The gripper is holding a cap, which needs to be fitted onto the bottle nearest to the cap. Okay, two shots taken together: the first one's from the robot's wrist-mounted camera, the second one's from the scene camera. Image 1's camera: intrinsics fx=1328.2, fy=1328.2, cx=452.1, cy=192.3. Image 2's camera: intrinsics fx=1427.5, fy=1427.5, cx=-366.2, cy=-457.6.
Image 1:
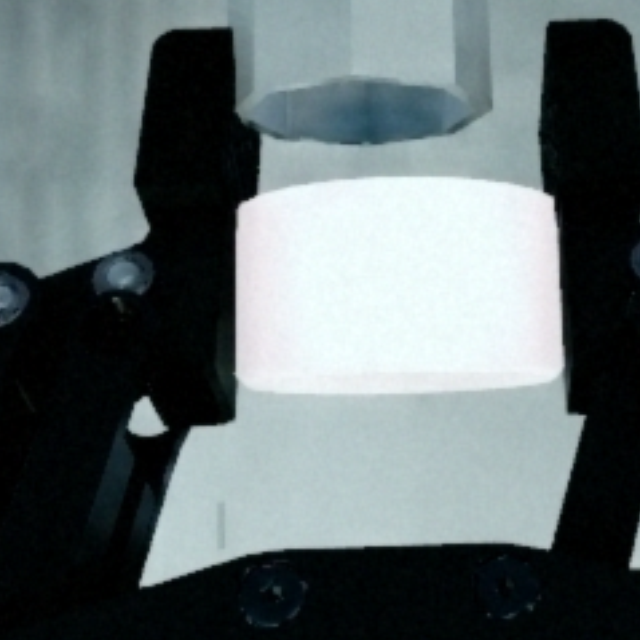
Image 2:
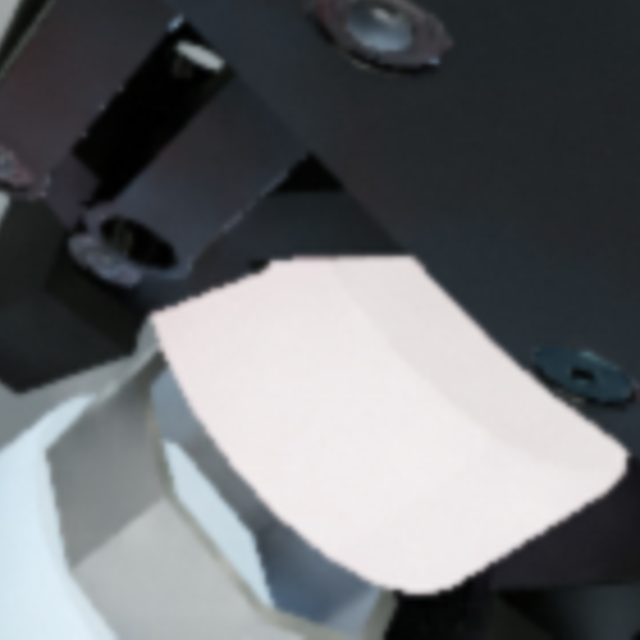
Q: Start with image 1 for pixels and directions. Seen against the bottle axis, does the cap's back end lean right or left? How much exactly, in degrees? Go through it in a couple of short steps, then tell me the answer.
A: Leading end at (397, 212)
10 mm back along its center line: (400, 318)
If it were straight, that would be at (400, 318)
The difference has a component of 0.6 px left
At about 10.84 px/mm, that's 0.6 / 10.84 = 0.1 mm
Its back end leans asin(0.1 / 10) = 1° that way, so its leading end points right
So: Left, 1 degree
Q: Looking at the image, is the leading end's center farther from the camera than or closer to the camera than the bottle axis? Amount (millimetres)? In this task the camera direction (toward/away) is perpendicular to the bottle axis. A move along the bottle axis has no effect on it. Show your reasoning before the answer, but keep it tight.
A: Image 1: leading end at (397, 212), bottle at (360, 113)
Image 2: leading end at (305, 375), bottle at (266, 480)
Let g be the gap along the axis, d the offset away from image 1's camera, and s the offset to the right in image 1
s ≈ 3.2 mm
In image 1 it looks 9.3 mm out along the axis: 0.96 g + 0.27 d = 9.3
In image 2 it looks -3.8 mm across the axis (down is positive): -0.5 d - 0.87 s = -3.8
Solving: g = 9.1 mm, d = 2.0 mm
So: Farther, 2.0 mm
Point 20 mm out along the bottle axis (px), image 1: (365, 326)
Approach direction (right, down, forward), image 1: [-0.03, -0.98, 0.21]
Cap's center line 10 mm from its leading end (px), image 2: (392, 308)
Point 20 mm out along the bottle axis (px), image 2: (440, 350)
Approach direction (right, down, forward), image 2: [-0.45, 0.77, 0.44]
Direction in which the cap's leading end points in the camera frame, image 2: [-0.45, 0.77, 0.45]
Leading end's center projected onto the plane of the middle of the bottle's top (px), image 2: (232, 432)
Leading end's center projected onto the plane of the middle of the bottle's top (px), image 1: (395, 118)
